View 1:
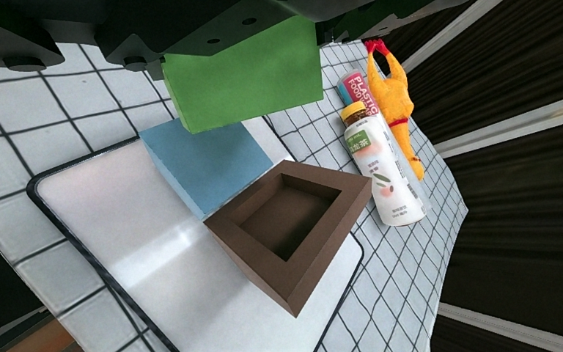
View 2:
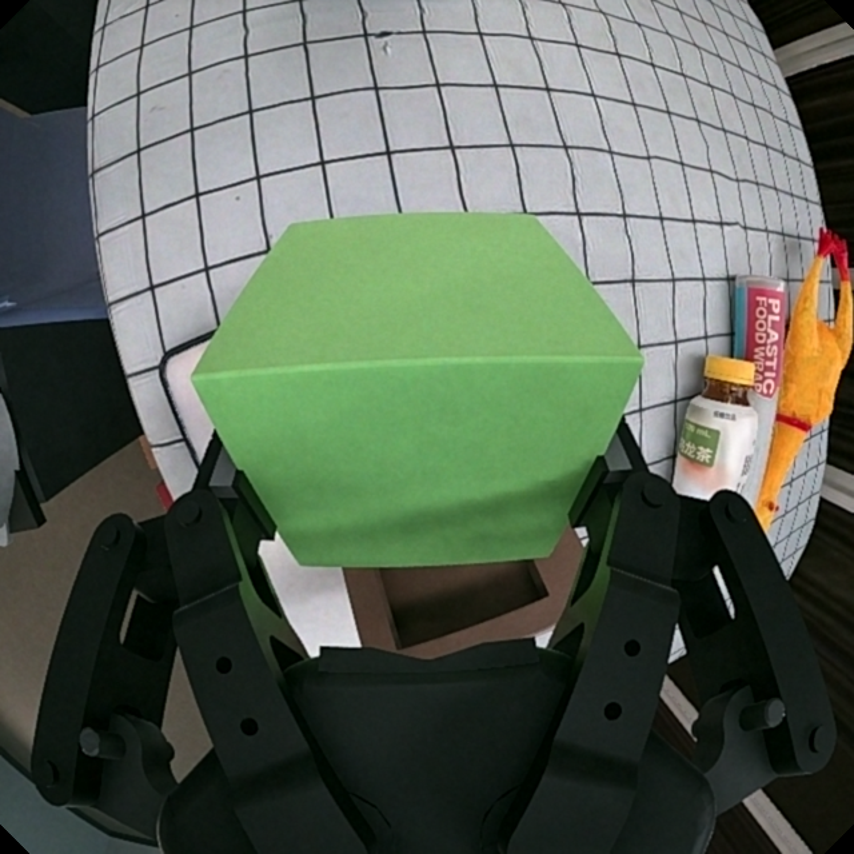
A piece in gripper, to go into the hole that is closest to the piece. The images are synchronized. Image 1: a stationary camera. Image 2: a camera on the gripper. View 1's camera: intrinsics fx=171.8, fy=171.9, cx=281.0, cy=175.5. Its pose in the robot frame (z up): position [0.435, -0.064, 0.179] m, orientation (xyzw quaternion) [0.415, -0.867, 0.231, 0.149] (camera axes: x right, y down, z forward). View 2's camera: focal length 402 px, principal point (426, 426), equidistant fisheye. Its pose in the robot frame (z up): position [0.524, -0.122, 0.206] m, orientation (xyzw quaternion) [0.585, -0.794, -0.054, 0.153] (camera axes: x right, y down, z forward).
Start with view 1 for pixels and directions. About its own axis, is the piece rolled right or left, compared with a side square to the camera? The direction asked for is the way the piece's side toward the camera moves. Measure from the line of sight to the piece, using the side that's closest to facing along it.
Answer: right
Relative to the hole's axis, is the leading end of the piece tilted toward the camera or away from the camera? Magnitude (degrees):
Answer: toward, 7 degrees
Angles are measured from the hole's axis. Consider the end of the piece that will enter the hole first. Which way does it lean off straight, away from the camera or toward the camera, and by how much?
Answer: Toward the camera, 7°
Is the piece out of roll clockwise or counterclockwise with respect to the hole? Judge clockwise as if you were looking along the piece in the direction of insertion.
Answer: clockwise
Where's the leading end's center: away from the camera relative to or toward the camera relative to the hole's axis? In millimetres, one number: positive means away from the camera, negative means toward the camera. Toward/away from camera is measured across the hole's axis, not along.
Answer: +2.3
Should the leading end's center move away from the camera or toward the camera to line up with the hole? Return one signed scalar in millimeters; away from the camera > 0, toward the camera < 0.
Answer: -2.3
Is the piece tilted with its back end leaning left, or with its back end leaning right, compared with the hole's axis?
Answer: right
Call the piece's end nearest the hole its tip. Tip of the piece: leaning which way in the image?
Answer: Left
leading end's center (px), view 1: (244, 115)
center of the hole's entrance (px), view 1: (282, 204)
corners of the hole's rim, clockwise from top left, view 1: (225, 217), (280, 172), (342, 190), (286, 262)
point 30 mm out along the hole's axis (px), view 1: (272, 177)
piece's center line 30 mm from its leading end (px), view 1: (229, 61)
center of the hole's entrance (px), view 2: (448, 555)
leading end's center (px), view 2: (420, 466)
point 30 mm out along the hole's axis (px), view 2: (443, 533)
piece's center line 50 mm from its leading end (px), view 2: (415, 337)
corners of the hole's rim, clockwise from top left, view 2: (359, 515), (491, 471), (550, 595), (396, 651)
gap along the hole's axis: 79.5 mm
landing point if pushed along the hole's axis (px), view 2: (442, 549)
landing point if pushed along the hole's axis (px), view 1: (277, 204)
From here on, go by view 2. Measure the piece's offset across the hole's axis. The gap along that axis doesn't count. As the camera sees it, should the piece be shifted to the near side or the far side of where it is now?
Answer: the near side
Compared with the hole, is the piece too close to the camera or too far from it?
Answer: Too far
